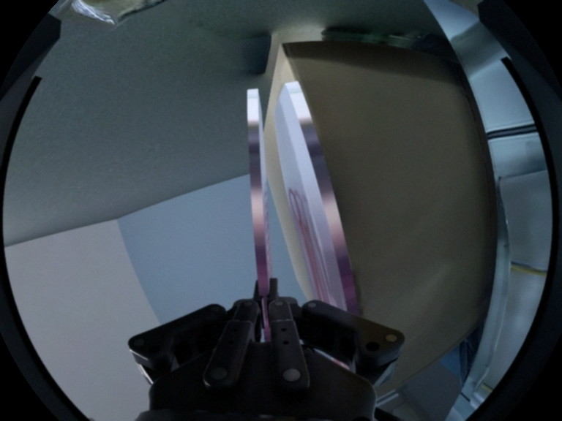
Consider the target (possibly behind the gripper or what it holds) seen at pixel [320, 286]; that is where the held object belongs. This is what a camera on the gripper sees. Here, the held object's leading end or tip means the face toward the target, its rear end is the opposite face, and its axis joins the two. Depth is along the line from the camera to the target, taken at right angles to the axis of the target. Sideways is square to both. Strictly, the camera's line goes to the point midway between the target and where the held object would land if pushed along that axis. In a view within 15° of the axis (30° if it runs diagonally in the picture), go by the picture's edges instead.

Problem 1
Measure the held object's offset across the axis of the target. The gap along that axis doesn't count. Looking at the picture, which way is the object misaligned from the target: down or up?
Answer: Up
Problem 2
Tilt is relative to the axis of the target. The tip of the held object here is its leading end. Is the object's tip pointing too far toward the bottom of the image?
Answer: Yes
